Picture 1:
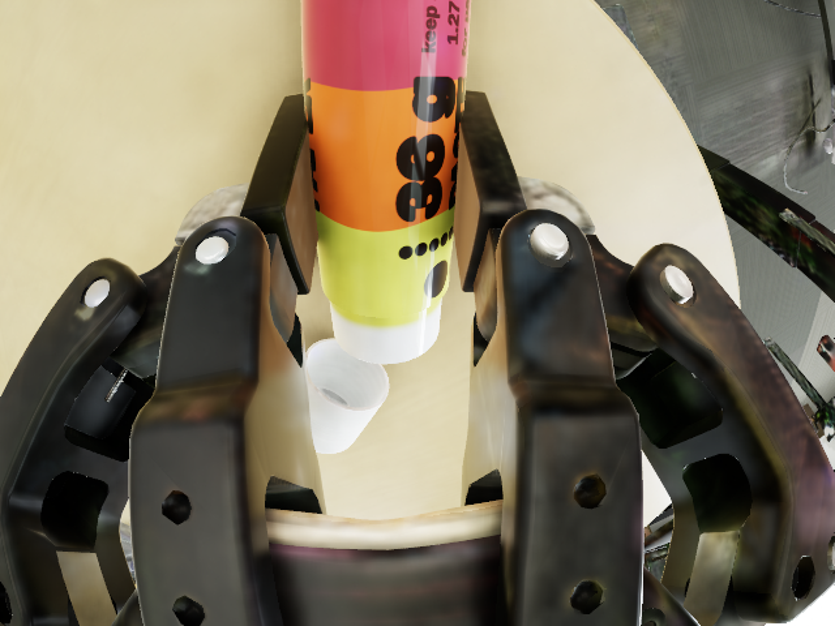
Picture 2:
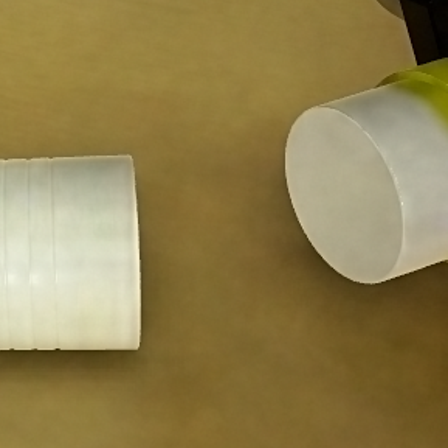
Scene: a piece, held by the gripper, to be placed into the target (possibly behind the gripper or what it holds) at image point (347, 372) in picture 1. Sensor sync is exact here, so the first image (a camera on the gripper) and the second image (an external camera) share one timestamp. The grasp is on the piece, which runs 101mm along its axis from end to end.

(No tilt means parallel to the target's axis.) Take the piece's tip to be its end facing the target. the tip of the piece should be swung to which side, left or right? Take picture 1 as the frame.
left
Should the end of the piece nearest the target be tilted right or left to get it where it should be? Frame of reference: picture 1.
left
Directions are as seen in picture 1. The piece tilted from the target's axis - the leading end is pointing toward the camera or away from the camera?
Away
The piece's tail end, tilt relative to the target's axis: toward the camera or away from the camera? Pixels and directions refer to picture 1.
Toward
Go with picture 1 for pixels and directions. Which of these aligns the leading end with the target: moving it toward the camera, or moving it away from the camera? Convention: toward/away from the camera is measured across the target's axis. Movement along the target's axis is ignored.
Away
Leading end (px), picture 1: (386, 326)
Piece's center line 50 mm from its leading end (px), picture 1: (384, 124)
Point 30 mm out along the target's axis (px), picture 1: (388, 303)
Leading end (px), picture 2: (340, 195)
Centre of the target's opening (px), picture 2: (134, 251)
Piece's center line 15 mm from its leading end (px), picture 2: (427, 167)
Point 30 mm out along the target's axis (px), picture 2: (342, 247)
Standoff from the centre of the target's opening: 29.0 mm
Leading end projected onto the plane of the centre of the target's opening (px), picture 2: (134, 201)
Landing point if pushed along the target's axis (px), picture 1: (345, 393)
